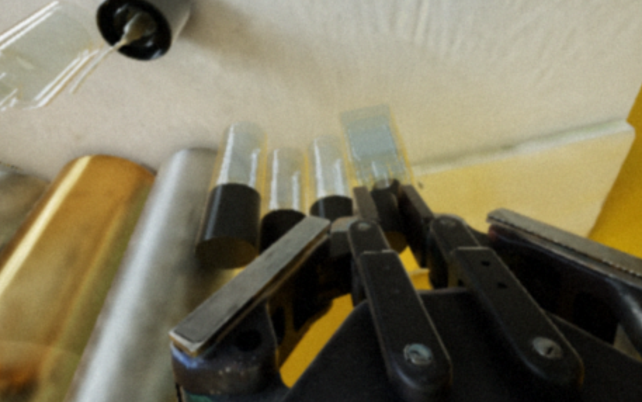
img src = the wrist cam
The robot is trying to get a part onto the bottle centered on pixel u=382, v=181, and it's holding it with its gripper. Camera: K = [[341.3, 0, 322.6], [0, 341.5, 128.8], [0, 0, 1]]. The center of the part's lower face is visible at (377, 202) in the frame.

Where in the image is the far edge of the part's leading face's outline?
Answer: (380, 215)
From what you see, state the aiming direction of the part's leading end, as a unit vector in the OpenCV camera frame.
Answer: [-0.04, -0.53, 0.85]
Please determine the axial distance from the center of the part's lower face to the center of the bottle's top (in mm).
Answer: 18 mm
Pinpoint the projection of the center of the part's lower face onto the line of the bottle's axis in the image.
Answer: (389, 207)
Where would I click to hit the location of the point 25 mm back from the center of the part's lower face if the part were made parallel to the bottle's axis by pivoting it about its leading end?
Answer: (387, 245)
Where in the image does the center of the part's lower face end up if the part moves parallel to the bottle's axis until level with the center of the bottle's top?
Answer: (371, 177)
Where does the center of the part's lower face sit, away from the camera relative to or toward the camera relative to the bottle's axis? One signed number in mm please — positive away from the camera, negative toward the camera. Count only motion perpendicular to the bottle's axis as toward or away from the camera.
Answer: -6
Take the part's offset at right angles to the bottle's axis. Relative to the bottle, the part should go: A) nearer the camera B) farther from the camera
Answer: B
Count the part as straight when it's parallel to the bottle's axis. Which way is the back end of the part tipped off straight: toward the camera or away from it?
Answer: The back end is tipped toward the camera.
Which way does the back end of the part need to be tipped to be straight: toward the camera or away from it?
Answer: The back end needs to be tipped away from the camera.
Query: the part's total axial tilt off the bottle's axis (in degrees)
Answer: 7°
